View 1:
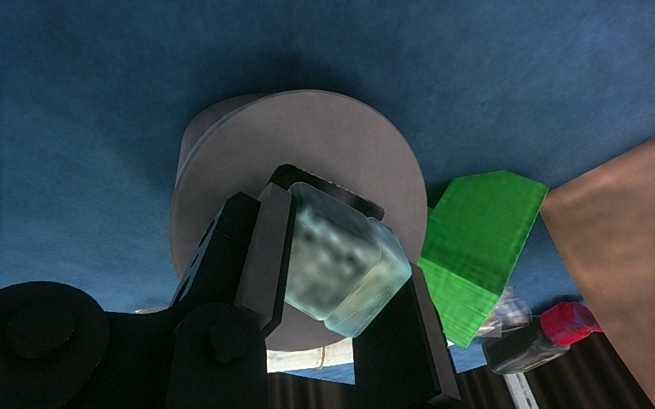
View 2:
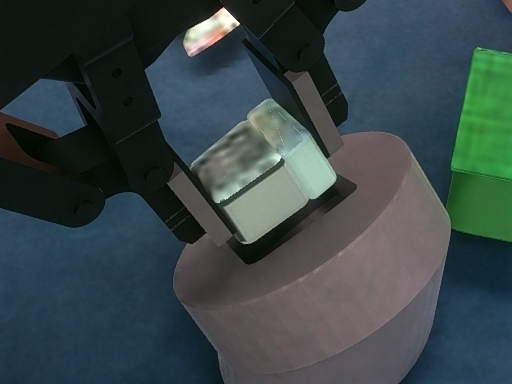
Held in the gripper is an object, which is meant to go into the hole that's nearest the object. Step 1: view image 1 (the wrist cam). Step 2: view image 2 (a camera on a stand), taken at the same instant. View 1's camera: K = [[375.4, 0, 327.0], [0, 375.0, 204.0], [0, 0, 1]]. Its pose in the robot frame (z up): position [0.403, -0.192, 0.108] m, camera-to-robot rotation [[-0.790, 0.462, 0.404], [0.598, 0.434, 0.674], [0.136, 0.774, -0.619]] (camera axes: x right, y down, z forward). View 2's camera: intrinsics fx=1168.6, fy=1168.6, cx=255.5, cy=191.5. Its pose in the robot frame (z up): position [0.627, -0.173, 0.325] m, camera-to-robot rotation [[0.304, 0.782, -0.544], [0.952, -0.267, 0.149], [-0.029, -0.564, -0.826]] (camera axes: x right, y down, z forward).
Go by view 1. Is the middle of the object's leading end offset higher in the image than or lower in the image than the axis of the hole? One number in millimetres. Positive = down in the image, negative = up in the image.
0.1
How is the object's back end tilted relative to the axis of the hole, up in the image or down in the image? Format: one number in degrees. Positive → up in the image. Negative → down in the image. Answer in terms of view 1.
-13
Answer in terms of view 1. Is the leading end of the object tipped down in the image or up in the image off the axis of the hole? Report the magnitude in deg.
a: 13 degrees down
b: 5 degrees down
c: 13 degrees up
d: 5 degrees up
c
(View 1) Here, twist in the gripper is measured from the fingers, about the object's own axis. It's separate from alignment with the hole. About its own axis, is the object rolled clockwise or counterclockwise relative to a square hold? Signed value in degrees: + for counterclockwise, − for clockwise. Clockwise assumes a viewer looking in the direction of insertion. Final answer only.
-1
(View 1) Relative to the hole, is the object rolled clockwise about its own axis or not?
yes
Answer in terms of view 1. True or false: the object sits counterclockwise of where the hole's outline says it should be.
False.
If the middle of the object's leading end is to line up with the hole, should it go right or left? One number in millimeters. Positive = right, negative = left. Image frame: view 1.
-0.2
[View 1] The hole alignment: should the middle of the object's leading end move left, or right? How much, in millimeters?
0.2 mm left
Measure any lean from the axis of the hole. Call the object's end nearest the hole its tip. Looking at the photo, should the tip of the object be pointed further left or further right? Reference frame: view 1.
It should be pointed further left.
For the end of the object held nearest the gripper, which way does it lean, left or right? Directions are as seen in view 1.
left
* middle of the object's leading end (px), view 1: [322, 235]
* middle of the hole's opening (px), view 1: [314, 228]
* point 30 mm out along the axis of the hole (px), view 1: [355, 262]
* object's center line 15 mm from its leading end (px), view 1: [328, 265]
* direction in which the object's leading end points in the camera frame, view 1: [-0.12, -0.41, 0.90]
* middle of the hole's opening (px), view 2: [287, 214]
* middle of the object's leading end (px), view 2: [276, 195]
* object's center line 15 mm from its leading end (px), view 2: [252, 162]
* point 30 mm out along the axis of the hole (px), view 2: [232, 131]
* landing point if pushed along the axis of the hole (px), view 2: [288, 213]
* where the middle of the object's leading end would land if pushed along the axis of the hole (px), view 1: [314, 229]
